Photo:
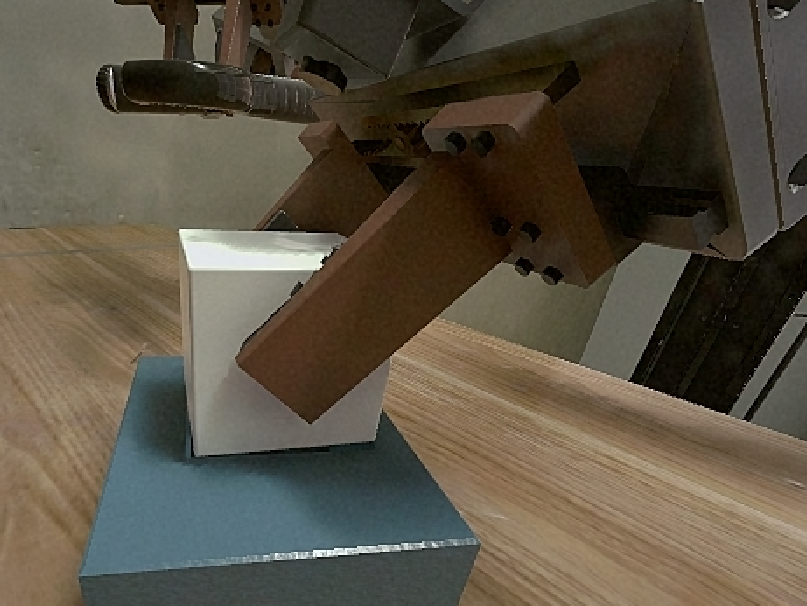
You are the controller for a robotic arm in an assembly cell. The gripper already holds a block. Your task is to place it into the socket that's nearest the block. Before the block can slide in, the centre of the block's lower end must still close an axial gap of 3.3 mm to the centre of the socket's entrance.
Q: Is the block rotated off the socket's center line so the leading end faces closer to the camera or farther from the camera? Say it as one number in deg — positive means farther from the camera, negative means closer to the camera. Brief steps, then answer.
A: If it were straight, the block would be seen about 61° from end-on
It's seen about 60° from end-on
Its upper end leans 61 - 60 = 1° closer to the camera, so its leading end points farther from the camera
Answer: +1

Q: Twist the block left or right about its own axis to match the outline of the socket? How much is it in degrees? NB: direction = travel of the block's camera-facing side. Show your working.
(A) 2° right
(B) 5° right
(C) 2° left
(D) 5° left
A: Across its leading end, its midline runs from (188, 410) to (344, 400)
Matched to the socket, that would run from (188, 407) to (346, 403)
So it's rolled about 5° right
Answer: D

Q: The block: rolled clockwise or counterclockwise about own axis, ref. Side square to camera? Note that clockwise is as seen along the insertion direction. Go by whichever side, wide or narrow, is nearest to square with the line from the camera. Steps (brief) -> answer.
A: Across its leading end, its midline runs from (188, 410) to (344, 400)
Square to the camera, that would run from (189, 400) to (349, 410)
So it's rolled about 15° counterclockwise
Answer: Counterclockwise

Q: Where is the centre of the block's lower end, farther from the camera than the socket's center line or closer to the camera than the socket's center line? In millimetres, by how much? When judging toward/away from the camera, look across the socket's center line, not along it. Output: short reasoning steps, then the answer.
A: Leading end at (269, 405), socket at (270, 407)
Gap along the axis ≈ 3.3 mm
Pushed straight in, it lands at (269, 413)
Its miss has a component of 6.2 px closer to the camera
Scale that way ≈ 1.44 px/mm
Offset = 6.2 / 1.44 = 4.3 mm
Answer: Closer, 4.3 mm

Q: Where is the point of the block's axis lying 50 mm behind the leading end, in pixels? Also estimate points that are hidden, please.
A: (279, 250)

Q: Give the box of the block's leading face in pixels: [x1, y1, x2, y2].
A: [183, 368, 375, 458]

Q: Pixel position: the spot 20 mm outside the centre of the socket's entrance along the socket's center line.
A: (273, 354)

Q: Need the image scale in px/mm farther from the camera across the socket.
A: 1.4

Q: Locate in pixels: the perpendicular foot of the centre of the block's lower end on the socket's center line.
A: (270, 399)
